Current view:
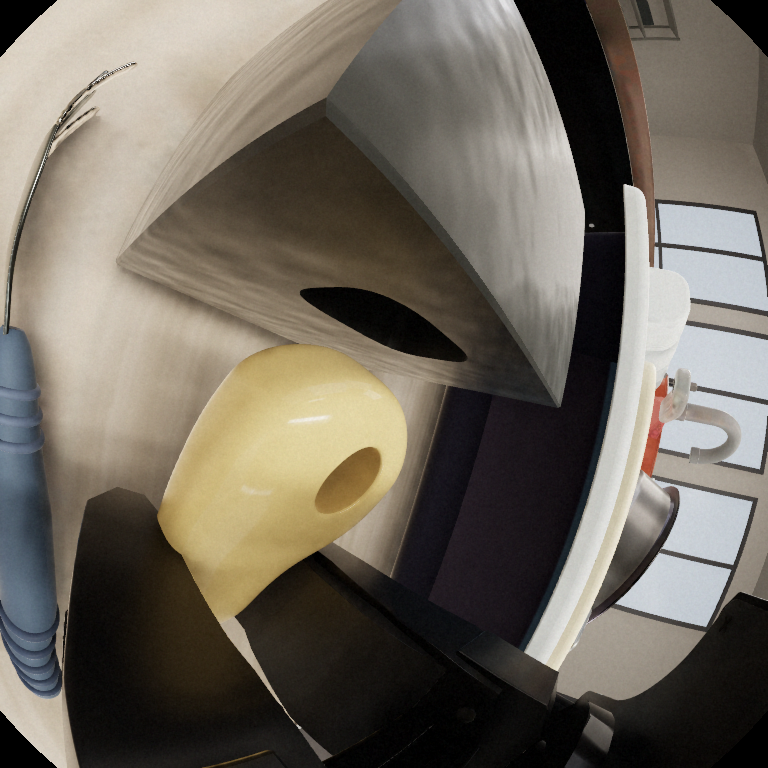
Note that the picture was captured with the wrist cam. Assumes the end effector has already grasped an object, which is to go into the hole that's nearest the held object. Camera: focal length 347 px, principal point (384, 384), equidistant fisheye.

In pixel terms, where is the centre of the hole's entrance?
(391, 330)
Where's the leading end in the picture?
(365, 368)
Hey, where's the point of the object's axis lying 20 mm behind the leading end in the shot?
(274, 493)
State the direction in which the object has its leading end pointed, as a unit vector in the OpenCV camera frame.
[0.60, -0.80, -0.01]
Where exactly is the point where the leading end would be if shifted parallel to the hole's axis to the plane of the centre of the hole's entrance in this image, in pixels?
(383, 311)
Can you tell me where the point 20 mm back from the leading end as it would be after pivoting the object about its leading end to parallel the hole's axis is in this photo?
(320, 523)
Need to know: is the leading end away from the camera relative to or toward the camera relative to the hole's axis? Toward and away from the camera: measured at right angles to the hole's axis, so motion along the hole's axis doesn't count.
toward
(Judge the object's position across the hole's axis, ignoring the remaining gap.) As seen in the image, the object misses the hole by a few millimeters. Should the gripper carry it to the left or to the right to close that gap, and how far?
To the right, 1.8 mm
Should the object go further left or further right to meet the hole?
right
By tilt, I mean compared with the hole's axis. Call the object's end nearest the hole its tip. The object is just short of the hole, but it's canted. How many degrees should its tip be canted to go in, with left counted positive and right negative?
+20°
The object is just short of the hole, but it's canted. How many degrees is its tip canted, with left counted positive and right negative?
-20°
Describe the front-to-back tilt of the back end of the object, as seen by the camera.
Leaning away from the camera
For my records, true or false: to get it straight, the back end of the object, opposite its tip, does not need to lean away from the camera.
True
